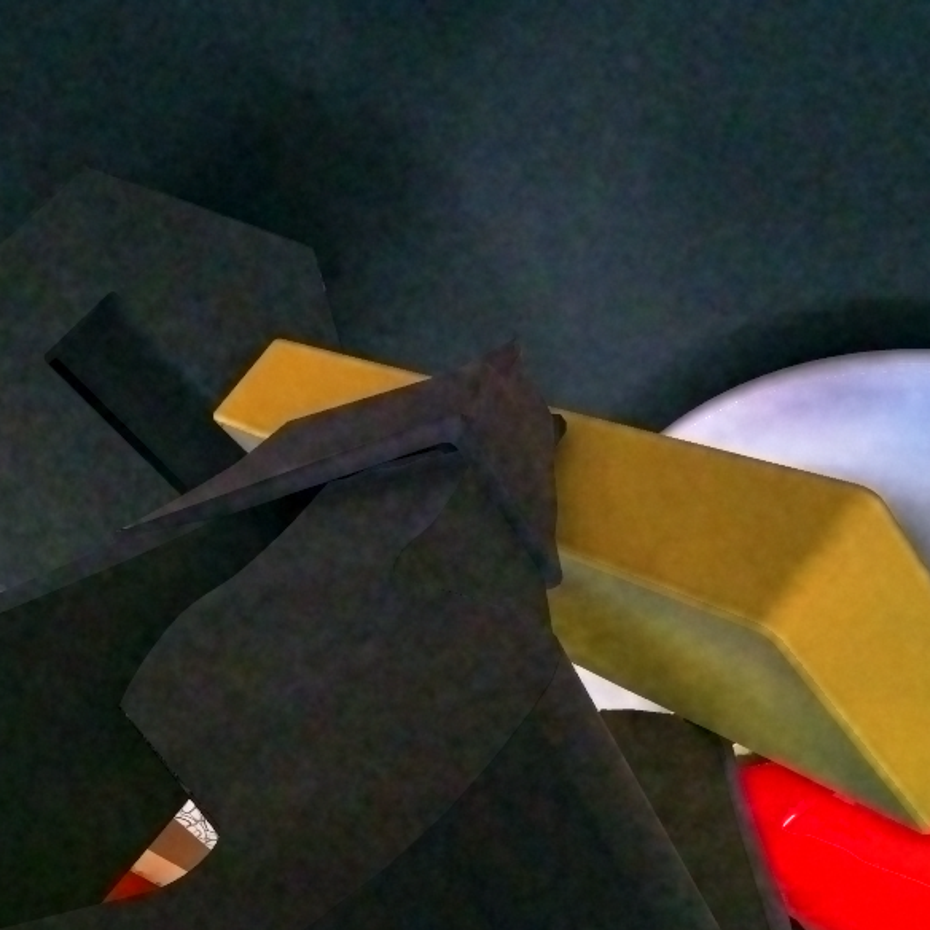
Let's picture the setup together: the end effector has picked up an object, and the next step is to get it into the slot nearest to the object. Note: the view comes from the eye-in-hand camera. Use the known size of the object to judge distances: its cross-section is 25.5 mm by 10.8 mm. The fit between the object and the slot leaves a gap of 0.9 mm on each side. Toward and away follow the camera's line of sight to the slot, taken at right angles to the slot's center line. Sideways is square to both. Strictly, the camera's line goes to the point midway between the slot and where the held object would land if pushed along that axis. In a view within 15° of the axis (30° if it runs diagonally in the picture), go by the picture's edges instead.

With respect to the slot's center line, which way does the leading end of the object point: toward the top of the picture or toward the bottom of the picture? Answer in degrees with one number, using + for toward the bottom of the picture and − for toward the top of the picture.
-21.1
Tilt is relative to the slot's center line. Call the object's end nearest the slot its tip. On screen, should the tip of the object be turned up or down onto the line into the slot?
down
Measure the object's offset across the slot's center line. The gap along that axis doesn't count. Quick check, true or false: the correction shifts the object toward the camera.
True
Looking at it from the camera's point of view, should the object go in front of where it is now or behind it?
front
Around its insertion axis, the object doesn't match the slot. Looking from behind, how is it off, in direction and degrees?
Counter-clockwise by 6.7°
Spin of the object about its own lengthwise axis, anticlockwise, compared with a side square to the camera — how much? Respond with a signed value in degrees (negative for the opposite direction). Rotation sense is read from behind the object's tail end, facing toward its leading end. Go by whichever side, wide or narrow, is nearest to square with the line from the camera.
-21.3
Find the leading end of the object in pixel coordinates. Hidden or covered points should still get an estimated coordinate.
[317, 452]
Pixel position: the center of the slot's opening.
[158, 404]
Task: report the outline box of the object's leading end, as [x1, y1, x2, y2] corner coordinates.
[206, 334, 416, 559]
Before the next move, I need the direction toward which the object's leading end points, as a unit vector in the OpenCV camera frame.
[-0.52, -0.26, 0.81]
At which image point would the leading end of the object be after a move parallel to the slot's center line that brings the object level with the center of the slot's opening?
[236, 488]
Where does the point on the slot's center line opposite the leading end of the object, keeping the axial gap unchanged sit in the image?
[227, 352]
